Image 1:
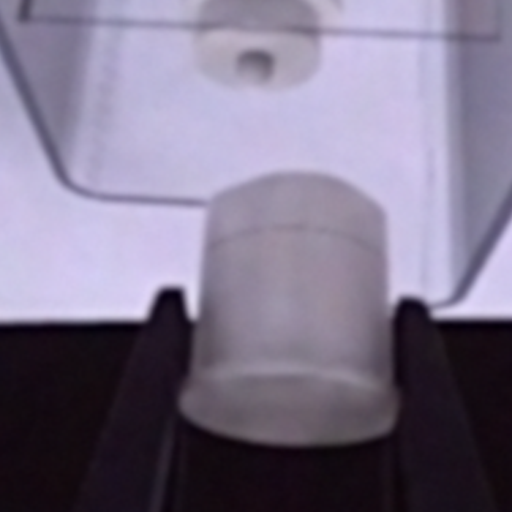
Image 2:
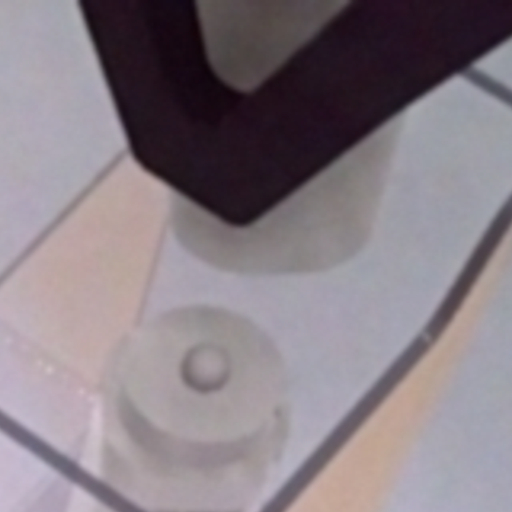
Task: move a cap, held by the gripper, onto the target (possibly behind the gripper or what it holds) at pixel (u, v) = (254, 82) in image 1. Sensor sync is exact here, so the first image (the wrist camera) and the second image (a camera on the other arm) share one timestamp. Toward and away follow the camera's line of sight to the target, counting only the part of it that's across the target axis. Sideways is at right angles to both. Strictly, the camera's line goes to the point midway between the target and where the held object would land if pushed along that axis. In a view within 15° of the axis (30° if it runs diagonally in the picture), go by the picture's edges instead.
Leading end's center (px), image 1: (295, 218)
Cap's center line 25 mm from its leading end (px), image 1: (290, 402)
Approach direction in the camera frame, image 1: [0.08, -0.90, 0.43]
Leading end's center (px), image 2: (270, 194)
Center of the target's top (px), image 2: (210, 354)
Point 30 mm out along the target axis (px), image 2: (264, 194)
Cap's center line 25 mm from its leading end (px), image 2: (302, 24)
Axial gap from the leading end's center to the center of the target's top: 21.6 mm
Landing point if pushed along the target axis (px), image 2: (232, 308)
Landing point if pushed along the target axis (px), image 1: (302, 77)
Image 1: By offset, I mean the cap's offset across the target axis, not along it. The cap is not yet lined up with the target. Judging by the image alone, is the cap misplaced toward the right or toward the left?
Toward the right
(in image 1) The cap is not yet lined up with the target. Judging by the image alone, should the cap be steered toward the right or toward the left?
Toward the left
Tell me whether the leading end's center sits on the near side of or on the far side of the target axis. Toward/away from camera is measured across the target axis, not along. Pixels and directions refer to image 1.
Near side
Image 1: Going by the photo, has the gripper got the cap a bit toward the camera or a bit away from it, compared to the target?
A bit toward the camera, 2.0 mm.
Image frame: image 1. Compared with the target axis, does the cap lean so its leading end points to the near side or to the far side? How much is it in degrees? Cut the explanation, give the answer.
Far side, 6°
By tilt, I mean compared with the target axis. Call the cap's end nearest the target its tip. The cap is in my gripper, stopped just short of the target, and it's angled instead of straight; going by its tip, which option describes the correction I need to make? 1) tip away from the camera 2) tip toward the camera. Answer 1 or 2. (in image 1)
2
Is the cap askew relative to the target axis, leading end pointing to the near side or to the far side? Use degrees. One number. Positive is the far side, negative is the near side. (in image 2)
-3
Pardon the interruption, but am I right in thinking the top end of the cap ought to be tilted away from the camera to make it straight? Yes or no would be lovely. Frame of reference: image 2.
No
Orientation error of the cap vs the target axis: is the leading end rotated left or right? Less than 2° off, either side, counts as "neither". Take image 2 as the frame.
Right
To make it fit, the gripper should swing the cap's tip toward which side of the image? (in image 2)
Left
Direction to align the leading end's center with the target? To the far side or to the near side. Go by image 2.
Near side
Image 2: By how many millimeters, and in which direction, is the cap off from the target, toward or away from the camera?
7.0 mm away from the camera
